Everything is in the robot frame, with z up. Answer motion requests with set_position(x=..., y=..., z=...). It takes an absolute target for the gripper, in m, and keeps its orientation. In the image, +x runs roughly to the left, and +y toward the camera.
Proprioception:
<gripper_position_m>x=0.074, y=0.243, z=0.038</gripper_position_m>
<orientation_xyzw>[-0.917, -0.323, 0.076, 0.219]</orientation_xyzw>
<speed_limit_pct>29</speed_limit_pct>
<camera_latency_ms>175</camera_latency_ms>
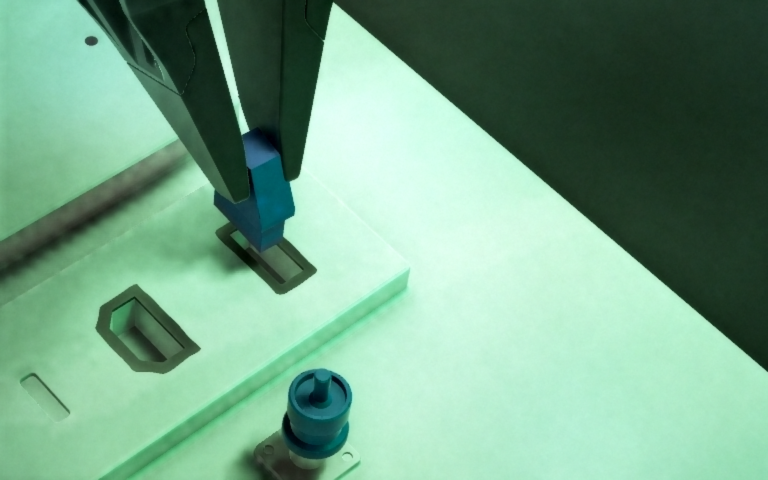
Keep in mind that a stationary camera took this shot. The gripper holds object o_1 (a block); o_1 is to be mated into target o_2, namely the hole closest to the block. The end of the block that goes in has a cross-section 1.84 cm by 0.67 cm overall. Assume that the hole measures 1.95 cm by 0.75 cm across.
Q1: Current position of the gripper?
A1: x=0.074, y=0.243, z=0.038

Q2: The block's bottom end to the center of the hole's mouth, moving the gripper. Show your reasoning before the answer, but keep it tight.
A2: Now at x=0.074, y=0.243, z=0.038
Move by x=-0.005, y=0.002, z=-0.007
x: 0.074 - 0.005 = 0.069
y: 0.243 + 0.002 = 0.245
z: 0.038 - 0.007 = 0.031
Answer: set_position(x=0.069, y=0.245, z=0.031)
